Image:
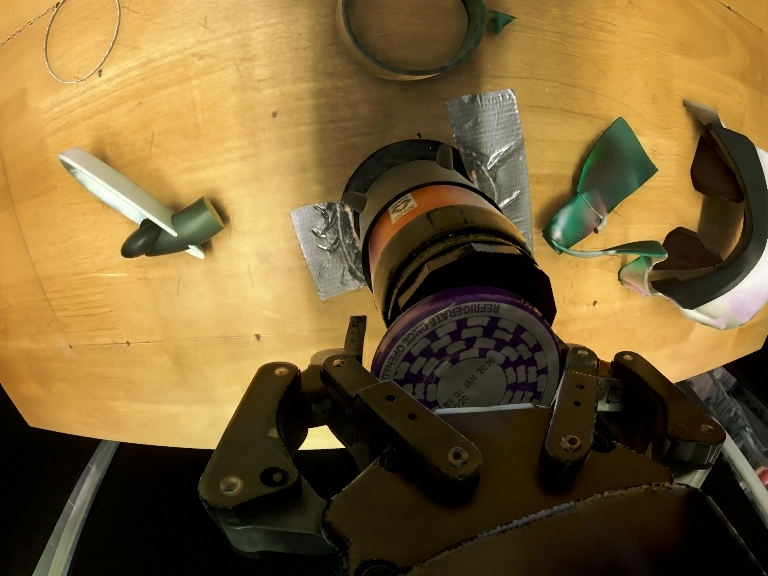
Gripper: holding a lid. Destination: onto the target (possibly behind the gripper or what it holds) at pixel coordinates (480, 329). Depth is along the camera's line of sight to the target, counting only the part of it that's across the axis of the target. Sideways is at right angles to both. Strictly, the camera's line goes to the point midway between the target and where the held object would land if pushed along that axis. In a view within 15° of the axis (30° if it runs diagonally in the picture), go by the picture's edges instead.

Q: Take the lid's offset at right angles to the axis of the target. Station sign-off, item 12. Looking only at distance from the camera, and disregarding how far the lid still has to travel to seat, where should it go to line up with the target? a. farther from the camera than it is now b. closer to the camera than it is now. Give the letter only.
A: b
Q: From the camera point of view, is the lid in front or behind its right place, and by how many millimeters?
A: Behind, 10 mm
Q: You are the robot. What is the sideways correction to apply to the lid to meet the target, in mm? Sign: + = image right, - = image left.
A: +11 mm
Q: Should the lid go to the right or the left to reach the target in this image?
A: The right
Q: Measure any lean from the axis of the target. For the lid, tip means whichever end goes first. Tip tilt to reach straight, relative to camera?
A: 11° toward the camera.
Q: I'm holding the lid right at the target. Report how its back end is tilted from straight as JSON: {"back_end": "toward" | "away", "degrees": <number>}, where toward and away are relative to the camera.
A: {"back_end": "toward", "degrees": 11}
